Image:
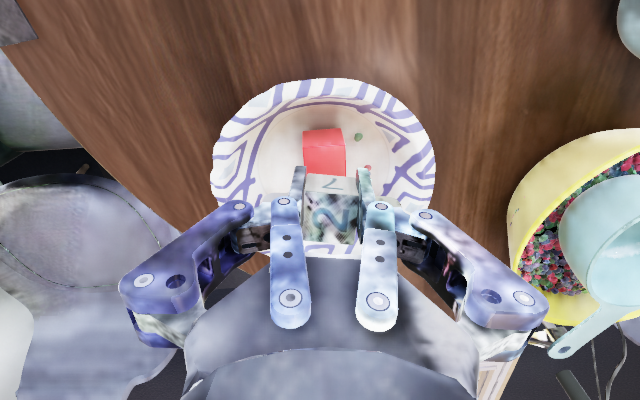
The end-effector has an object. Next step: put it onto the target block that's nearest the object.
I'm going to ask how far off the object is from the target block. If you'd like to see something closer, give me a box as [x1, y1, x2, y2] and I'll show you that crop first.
[240, 50, 440, 250]
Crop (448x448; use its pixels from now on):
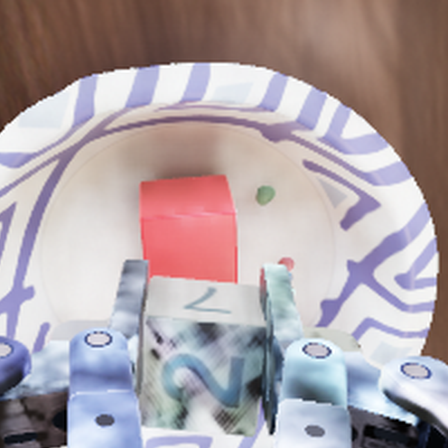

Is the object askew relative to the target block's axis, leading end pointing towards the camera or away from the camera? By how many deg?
Away, 11°

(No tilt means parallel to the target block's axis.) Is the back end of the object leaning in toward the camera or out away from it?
toward

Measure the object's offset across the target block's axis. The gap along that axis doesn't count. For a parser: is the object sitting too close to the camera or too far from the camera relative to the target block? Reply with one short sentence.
It is too close to the camera.

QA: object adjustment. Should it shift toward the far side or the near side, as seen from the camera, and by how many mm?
Far side, 4.9 mm

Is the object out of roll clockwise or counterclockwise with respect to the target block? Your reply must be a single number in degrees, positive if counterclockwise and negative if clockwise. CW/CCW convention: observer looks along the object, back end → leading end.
-8

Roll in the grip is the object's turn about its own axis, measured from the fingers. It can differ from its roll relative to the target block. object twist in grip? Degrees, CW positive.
+3°
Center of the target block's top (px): (193, 303)
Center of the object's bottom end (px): (201, 330)
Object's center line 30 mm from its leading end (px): (200, 379)
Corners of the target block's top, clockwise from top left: (138, 218), (237, 210), (240, 376), (154, 383)
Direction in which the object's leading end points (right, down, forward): [0.03, -0.39, 0.92]
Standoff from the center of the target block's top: 23.1 mm
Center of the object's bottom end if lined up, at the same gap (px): (198, 346)
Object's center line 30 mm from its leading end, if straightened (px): (210, 399)
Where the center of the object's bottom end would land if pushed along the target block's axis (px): (195, 289)
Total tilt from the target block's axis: 12°
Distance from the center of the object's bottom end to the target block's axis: 5.1 mm
